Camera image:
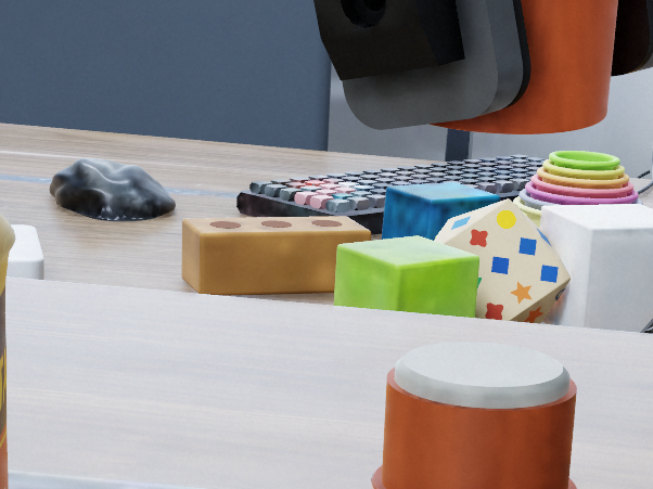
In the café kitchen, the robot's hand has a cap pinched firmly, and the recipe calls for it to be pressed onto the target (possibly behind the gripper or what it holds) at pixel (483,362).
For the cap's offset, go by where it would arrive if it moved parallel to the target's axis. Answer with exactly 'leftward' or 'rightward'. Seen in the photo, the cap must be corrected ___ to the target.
rightward
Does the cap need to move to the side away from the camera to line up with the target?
Yes
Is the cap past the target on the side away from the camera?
No
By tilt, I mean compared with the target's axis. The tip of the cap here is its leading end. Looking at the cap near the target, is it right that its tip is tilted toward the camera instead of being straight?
No
